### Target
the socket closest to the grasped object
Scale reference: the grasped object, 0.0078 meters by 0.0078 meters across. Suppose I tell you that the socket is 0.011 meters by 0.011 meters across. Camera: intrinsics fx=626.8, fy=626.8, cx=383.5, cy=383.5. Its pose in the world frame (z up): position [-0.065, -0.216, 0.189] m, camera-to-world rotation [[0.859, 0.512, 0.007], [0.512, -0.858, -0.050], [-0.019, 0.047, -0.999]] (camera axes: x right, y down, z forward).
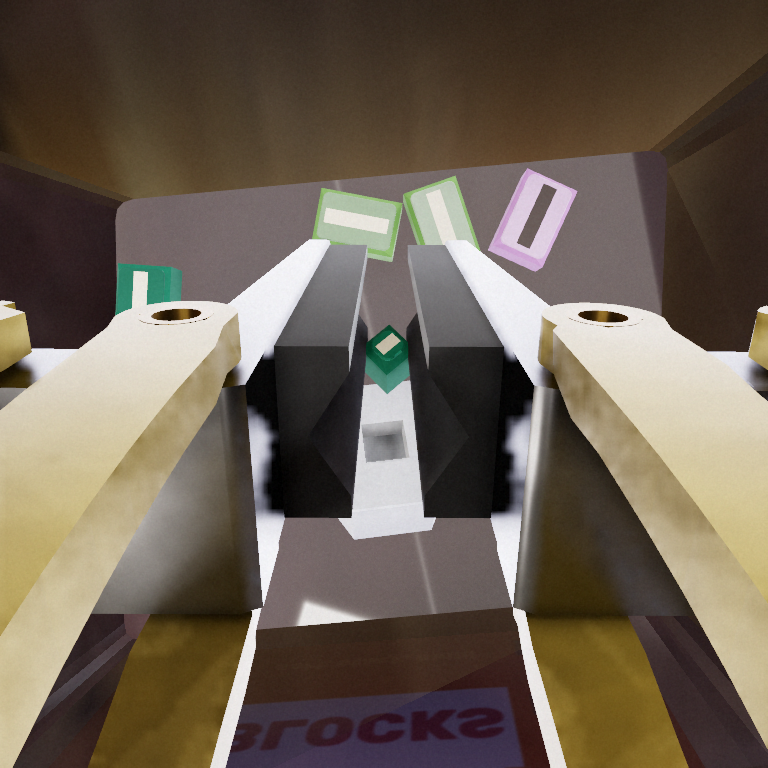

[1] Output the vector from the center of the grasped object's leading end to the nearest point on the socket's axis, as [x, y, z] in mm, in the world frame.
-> [-1.0, 1.0, -1.0]
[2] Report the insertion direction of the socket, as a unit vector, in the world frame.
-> [0.28, -0.52, -0.81]
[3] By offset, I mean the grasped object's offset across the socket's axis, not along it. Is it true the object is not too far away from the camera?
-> Yes
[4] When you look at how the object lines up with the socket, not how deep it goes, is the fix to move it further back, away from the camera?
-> Yes
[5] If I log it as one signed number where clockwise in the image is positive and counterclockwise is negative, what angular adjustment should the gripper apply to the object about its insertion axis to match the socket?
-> 34.6°
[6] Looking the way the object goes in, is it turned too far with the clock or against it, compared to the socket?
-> Against it
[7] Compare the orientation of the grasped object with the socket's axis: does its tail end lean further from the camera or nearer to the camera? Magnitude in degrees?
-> nearer, 9.9 degrees
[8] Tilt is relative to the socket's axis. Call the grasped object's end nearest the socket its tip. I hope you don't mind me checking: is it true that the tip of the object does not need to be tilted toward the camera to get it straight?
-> No
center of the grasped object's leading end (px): (388, 369)
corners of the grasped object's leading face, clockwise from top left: (361, 368), (389, 346), (415, 370), (387, 394)
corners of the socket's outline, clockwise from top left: (361, 424), (403, 420), (409, 457), (366, 462)
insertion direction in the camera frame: [-0.01, 0.55, 0.83]
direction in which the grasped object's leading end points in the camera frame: [0.01, 0.40, 0.92]
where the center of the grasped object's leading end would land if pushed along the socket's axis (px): (386, 446)
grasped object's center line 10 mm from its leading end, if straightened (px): (389, 340)
